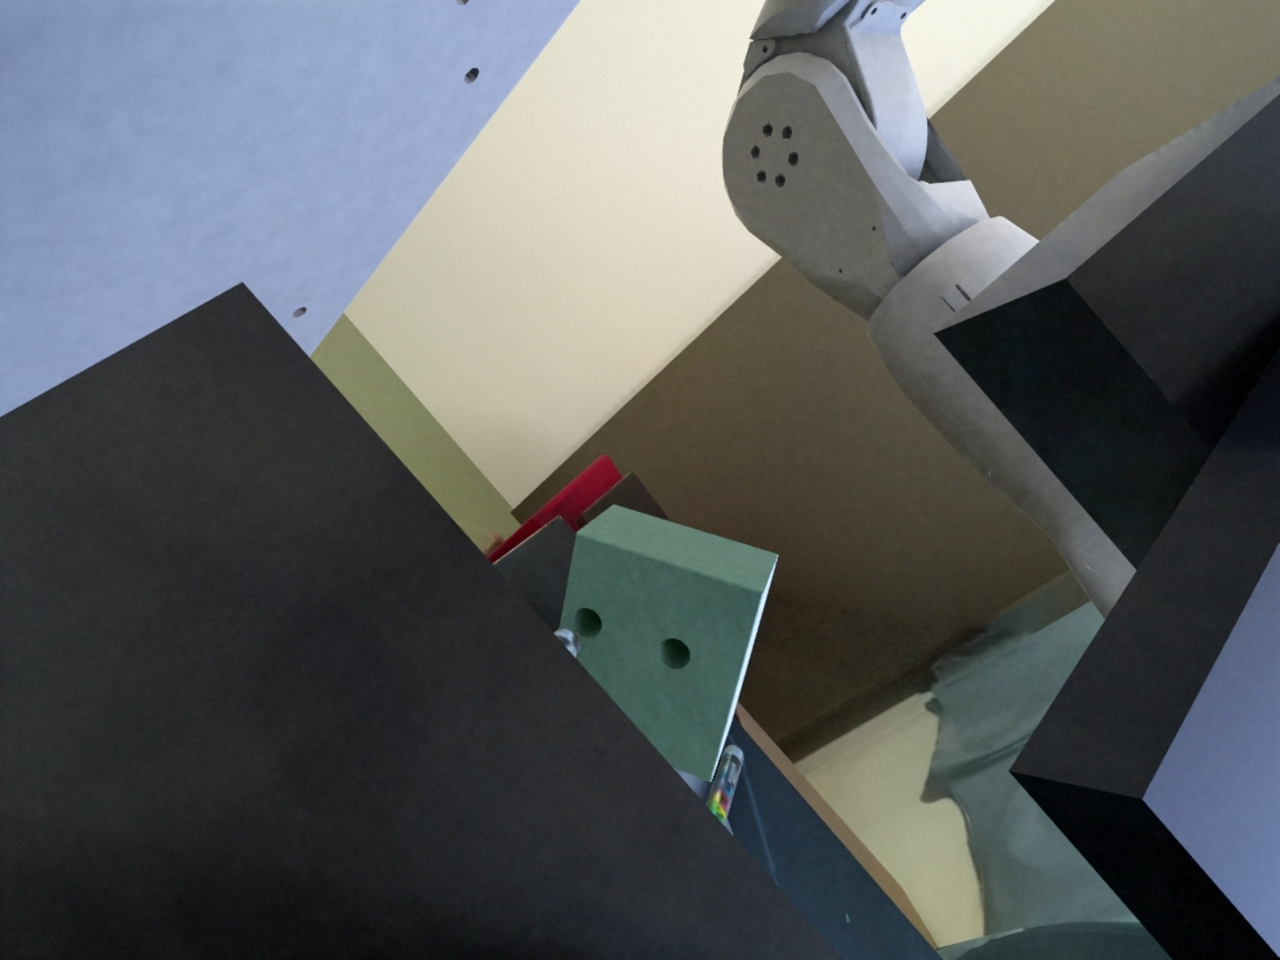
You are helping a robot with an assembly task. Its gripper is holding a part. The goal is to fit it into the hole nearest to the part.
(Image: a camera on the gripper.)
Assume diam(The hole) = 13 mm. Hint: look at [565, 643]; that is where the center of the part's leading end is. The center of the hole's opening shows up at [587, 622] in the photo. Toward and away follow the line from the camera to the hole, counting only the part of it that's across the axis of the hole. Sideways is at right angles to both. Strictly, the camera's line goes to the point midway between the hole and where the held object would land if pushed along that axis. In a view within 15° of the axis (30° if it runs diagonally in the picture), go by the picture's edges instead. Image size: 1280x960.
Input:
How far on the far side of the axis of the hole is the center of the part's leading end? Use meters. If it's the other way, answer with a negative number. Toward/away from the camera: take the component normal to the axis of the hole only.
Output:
-0.0073
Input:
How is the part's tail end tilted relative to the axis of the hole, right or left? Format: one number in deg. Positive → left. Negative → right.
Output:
-5.1
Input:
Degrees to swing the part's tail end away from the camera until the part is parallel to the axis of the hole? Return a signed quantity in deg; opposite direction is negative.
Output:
14.8
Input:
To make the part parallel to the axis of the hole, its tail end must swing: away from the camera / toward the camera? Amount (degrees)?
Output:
away, 14.8°
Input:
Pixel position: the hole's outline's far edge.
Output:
[577, 633]
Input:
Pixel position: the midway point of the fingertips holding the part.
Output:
[415, 902]
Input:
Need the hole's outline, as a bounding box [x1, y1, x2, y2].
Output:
[572, 607, 602, 637]
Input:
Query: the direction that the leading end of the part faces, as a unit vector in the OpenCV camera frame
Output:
[0.08, -0.10, 0.99]
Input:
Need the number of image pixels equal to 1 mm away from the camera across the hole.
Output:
2.1
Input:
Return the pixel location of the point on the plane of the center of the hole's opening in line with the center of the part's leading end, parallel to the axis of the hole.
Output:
[595, 609]
